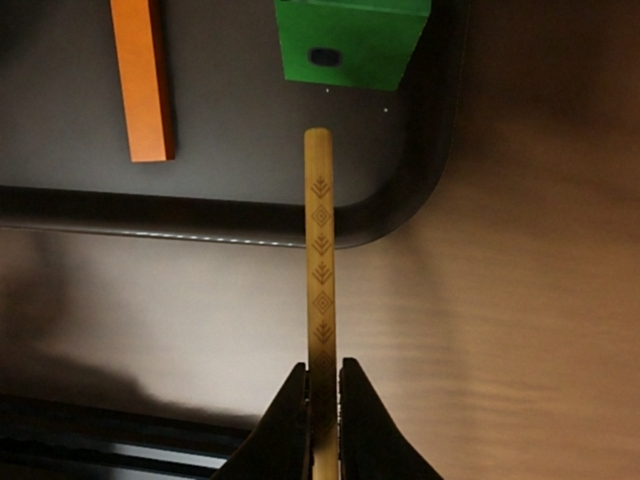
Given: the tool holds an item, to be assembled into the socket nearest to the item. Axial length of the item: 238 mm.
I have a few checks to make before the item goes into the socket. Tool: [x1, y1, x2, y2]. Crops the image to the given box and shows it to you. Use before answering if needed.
[230, 10, 460, 240]
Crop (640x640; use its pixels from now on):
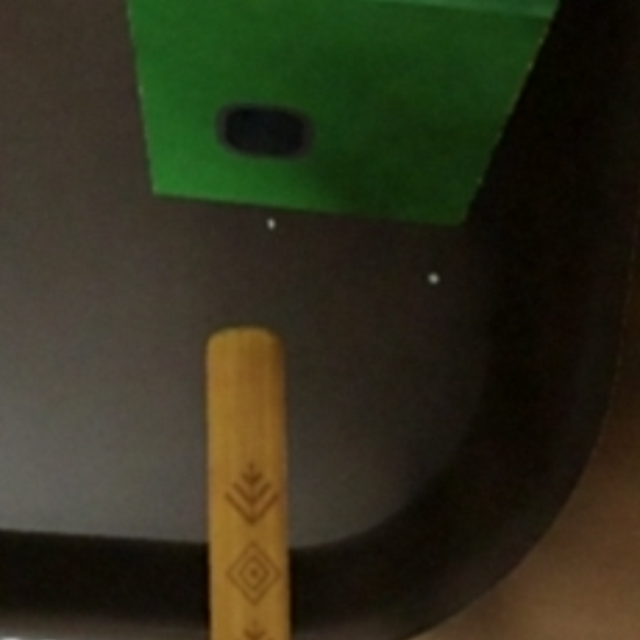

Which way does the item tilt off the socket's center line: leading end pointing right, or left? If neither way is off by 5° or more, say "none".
Left

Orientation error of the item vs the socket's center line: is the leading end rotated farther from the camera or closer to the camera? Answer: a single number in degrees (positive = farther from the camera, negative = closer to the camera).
0

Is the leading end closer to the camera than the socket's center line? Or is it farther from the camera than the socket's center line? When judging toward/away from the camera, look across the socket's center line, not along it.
Closer

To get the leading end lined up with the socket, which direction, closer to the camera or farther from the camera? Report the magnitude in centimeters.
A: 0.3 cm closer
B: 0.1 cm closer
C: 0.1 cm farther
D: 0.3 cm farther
D
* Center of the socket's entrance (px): (264, 132)
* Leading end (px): (244, 337)
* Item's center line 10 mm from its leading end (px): (246, 444)
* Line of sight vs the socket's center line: 60°
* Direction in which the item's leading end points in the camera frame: [-0.02, -1.00, 0.09]
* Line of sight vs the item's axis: 70°
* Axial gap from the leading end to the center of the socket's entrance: 2.2 cm
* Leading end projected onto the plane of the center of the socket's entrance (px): (268, 116)
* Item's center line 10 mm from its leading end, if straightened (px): (233, 443)
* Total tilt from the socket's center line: 7°
